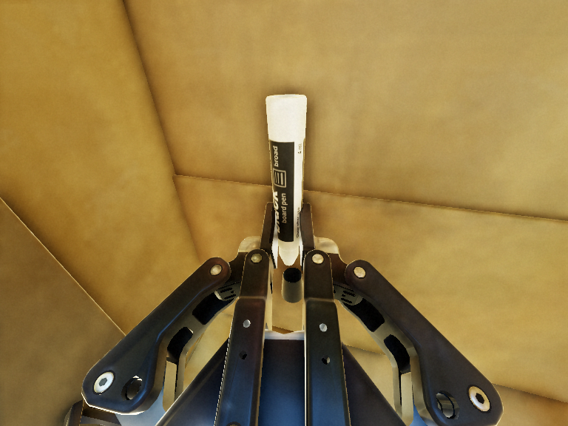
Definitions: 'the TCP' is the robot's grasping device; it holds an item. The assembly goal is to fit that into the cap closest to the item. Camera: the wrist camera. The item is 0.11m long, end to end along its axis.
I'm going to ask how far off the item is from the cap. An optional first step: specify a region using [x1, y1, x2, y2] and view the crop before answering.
[270, 200, 370, 300]
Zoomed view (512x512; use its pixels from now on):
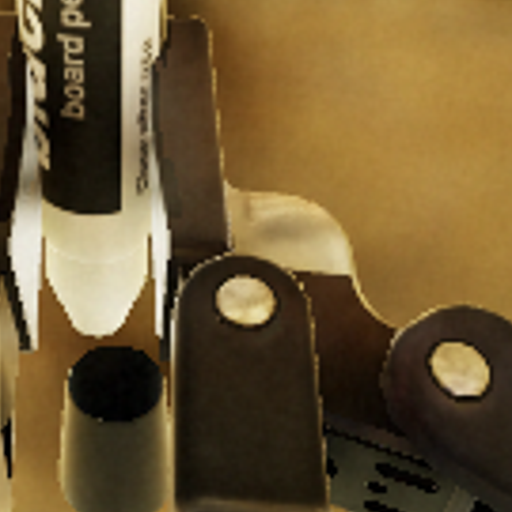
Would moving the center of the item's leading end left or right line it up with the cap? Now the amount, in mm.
Right, 3 mm
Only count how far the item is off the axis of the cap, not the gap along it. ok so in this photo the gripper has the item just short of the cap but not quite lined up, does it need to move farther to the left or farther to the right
farther to the right
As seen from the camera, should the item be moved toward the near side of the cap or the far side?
near
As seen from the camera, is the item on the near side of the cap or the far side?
far
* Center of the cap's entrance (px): (115, 383)
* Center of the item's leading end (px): (97, 314)
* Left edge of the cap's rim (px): (68, 383)
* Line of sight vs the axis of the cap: 39°
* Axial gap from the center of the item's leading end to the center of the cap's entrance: 13 mm
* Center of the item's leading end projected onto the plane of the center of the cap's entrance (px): (98, 371)
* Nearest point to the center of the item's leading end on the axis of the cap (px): (115, 326)
